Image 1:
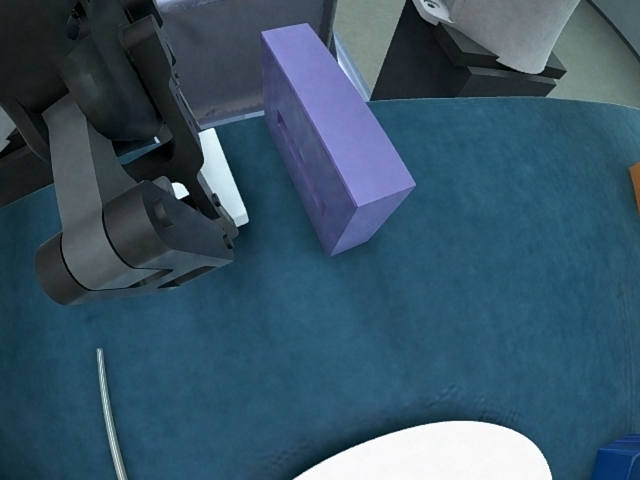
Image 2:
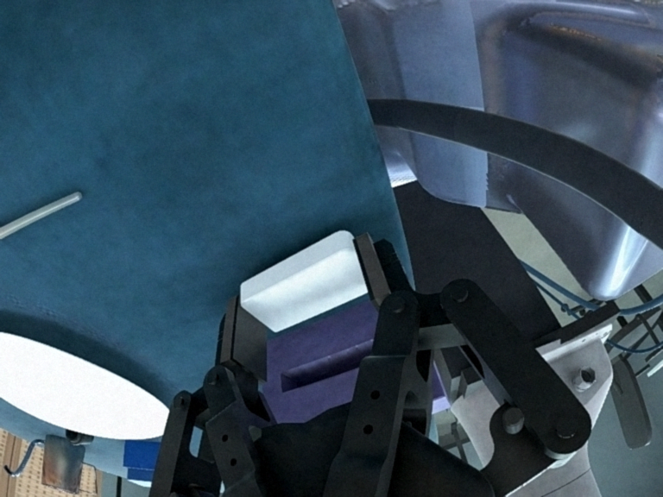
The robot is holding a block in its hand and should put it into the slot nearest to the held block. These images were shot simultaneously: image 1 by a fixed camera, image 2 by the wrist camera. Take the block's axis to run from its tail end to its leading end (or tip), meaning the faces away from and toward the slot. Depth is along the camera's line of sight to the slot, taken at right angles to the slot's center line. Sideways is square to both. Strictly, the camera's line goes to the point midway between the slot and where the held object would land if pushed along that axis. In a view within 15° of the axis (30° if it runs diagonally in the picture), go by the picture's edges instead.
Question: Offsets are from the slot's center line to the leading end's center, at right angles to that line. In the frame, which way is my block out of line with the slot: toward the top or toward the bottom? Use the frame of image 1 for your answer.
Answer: top
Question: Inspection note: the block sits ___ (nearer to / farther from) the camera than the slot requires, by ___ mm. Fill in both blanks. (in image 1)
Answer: Farther from, 23.0 mm
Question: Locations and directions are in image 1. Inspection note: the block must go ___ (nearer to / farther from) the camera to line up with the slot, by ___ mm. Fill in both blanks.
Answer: Nearer to, 23.0 mm
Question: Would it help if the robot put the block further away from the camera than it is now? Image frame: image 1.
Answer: No
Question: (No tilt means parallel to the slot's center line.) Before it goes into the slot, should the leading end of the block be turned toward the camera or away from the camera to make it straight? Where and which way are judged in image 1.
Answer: toward
